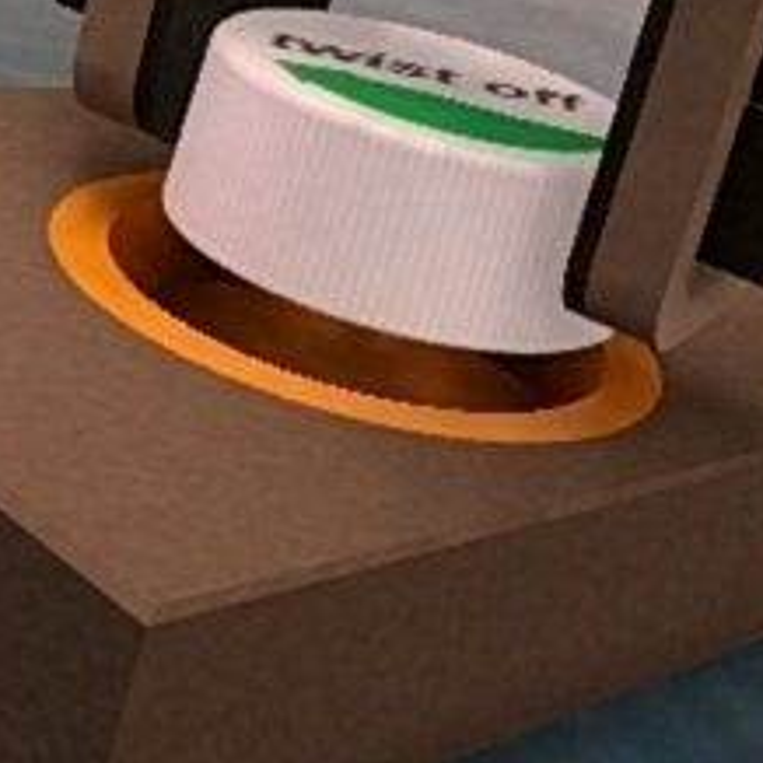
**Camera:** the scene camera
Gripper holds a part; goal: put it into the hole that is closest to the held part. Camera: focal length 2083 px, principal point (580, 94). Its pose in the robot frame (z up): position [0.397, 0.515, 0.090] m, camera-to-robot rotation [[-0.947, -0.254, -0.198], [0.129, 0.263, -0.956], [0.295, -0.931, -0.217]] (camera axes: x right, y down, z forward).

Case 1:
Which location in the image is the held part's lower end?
(396, 249)
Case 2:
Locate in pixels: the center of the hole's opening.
(363, 292)
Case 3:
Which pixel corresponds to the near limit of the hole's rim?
(333, 386)
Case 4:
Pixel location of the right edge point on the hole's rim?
(608, 364)
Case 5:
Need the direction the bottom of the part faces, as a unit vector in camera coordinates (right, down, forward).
[-0.28, 0.93, 0.22]
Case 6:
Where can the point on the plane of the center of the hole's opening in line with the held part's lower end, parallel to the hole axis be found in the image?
(384, 291)
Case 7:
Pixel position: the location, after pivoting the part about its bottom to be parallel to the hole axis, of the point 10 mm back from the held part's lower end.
(437, 116)
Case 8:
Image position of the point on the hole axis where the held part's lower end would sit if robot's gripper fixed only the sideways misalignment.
(375, 250)
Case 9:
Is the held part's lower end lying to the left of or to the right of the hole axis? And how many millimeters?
1.4 mm right
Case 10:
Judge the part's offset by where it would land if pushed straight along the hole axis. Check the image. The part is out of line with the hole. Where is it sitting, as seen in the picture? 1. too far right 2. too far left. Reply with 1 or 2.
1
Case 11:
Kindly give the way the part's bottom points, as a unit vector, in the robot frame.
[-0.01, 0.00, -1.00]
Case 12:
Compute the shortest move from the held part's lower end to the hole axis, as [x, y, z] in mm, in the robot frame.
[1.6, 1.3, 0.0]
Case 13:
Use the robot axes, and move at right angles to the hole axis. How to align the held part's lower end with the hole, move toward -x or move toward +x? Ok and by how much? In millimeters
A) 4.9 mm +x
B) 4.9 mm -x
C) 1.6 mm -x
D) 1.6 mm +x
D
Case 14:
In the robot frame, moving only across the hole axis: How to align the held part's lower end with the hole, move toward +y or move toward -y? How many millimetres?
1.3 mm +y
